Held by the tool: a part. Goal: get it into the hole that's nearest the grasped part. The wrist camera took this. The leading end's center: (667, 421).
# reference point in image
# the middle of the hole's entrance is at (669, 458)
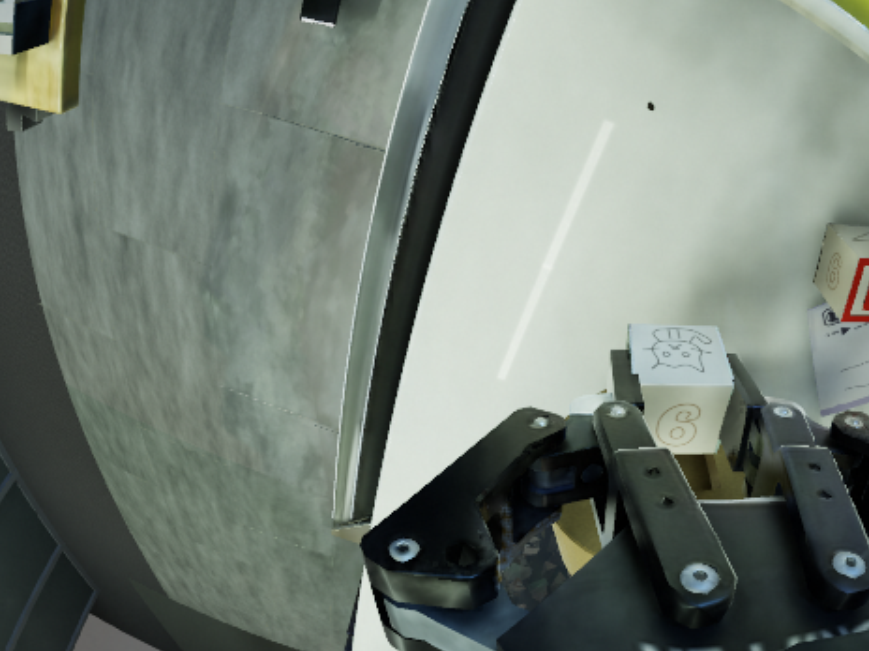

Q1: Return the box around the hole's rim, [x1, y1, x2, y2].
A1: [621, 421, 721, 499]
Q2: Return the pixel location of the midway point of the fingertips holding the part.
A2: (669, 379)
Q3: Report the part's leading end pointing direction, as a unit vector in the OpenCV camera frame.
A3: [0.00, 0.82, 0.58]
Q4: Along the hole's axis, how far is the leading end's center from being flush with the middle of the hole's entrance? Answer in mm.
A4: 24 mm
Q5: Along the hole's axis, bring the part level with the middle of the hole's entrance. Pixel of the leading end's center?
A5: (667, 465)
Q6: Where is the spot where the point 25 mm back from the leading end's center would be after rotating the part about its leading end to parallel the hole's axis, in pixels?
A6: (665, 364)
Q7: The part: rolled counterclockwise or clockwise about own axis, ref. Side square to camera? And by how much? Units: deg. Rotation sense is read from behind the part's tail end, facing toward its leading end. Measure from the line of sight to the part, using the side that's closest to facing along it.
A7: Counterclockwise, 13°
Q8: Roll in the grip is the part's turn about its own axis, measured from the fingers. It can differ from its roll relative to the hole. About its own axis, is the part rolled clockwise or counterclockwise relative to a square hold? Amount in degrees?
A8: Clockwise, 1°
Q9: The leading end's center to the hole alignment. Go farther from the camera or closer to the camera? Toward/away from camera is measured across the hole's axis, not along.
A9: Farther
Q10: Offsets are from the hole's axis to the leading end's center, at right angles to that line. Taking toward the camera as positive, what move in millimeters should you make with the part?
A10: -4 mm
